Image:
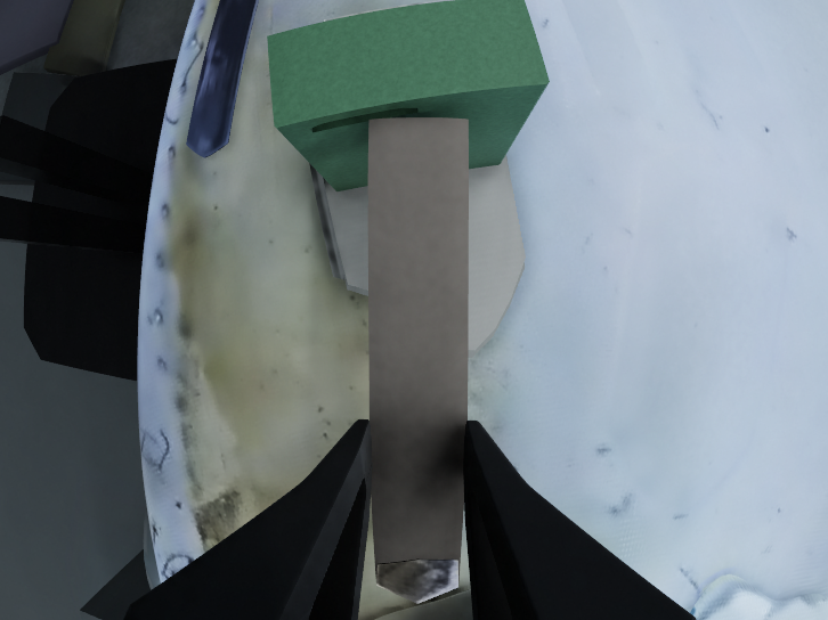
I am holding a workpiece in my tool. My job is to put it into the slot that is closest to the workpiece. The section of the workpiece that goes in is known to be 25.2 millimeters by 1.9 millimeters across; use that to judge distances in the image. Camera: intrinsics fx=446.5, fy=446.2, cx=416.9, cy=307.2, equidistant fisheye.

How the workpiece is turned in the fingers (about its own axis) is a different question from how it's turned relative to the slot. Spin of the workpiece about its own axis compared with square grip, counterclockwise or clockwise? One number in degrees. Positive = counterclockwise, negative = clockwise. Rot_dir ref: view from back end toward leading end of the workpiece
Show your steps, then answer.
Across its leading end, its midline runs from (369, 119) to (468, 119)
Square in the fingers, that would run from (369, 119) to (468, 119)
So it's rolled about 0°
Answer: 0
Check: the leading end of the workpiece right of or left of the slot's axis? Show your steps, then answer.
Leading end at (418, 118), slot at (363, 118)
Gap along the axis ≈ 2.9 mm
Pushed straight in, it lands at (416, 108)
Its miss has a component of 54.2 px right
Scale that way ≈ 3.93 px/mm
Offset = 54.2 / 3.93 = 13.8 mm
Answer: Right
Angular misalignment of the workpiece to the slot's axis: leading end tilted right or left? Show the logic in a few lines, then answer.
Leading end at (418, 118)
50 mm back along its center line: (418, 316)
If it were straight, that would be at (453, 313)
The difference has a component of 34.5 px left
At about 4.1 px/mm, that's 34.5 / 4.1 = 8.4 mm
Its back end leans asin(8.4 / 50) = 10° that way, so its leading end points right
Answer: Right
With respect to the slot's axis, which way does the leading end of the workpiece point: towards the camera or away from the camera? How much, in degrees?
1° towards
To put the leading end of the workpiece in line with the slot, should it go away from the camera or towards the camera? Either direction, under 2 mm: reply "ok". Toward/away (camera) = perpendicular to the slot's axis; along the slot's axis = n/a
ok
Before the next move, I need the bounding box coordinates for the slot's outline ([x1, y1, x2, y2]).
[310, 107, 418, 132]
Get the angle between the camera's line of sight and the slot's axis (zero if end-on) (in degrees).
67
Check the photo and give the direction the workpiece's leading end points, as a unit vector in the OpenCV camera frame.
[0.00, -1.00, -0.06]
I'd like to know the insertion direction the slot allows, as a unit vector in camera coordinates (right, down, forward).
[-0.17, -0.99, -0.04]
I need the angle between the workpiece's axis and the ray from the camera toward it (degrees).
69
